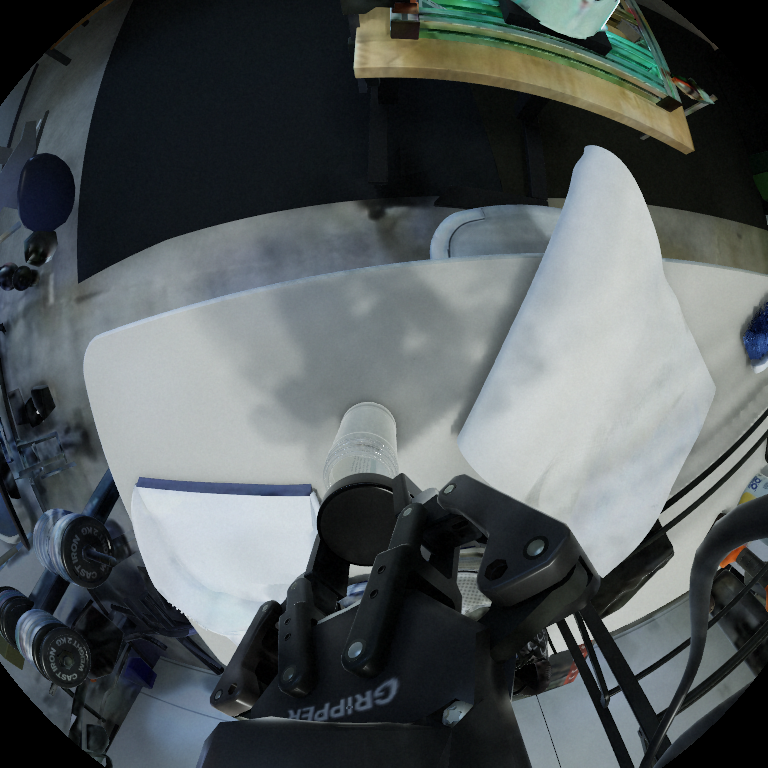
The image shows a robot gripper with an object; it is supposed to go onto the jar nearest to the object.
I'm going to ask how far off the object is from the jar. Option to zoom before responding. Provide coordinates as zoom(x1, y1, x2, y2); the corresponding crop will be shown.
zoom(260, 390, 450, 580)
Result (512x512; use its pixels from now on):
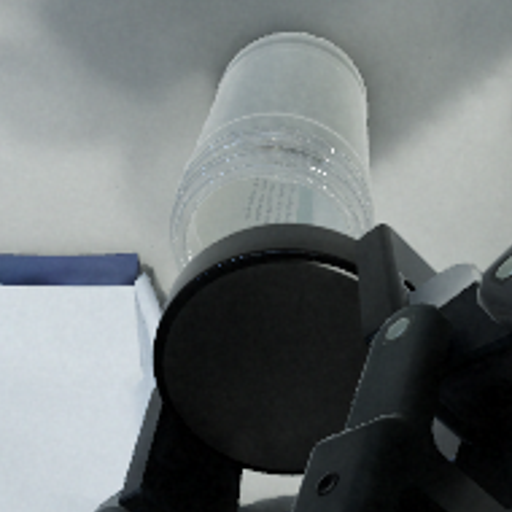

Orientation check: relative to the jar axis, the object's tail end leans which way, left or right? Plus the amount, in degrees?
right, 1°

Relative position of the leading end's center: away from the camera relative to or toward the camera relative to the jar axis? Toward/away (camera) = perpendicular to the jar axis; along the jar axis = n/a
away

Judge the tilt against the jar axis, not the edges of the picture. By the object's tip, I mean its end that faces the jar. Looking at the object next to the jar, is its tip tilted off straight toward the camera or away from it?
Its tip is tilted off away from the camera.

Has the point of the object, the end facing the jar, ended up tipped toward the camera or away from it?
Away from it
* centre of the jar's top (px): (267, 253)
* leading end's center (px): (289, 339)
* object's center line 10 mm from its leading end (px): (288, 365)
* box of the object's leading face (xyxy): [162, 222, 418, 440]
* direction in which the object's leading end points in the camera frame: [-0.02, -0.11, 0.99]
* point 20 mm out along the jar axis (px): (260, 302)
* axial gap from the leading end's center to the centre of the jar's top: 0.0277 m
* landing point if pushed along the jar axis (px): (296, 268)
